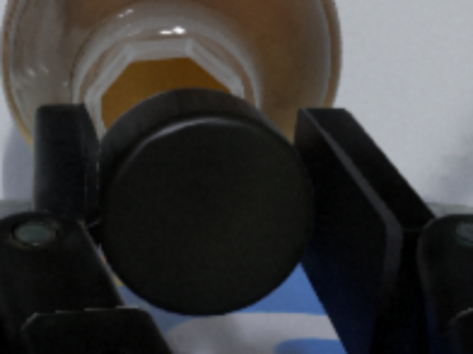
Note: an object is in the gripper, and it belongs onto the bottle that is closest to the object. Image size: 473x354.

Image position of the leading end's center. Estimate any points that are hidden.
[189, 188]
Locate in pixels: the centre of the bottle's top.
[166, 127]
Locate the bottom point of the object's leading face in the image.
[185, 287]
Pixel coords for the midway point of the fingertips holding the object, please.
[187, 163]
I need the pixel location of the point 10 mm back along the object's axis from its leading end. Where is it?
[203, 210]
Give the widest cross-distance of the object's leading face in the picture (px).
210
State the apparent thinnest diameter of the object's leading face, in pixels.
197
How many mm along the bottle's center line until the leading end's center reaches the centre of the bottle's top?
Unclear when looking along the axis: roughly 0 to 17 mm. A look from the side would help.
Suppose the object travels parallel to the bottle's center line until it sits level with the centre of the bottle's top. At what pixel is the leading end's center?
[189, 182]
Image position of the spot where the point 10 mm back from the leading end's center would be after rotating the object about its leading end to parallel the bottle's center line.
[190, 208]
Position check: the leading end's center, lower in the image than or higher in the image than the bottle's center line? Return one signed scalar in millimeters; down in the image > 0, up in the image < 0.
8.0
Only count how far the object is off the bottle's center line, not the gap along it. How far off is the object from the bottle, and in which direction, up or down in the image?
8.0 mm down
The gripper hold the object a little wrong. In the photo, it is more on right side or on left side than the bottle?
Right side
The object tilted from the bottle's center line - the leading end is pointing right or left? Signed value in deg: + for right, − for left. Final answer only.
-9
